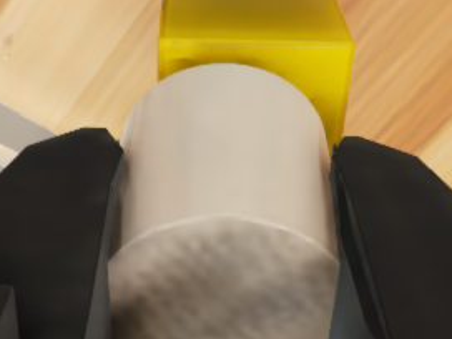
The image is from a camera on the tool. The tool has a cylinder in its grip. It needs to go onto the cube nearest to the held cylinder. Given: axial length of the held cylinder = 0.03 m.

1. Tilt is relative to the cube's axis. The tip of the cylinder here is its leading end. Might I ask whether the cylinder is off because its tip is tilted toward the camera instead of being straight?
Yes
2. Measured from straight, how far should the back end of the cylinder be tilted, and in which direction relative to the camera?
2°, toward the camera
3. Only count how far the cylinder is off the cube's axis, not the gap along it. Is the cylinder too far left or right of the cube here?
left
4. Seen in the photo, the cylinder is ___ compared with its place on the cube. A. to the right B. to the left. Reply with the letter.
B
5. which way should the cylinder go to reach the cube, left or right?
right
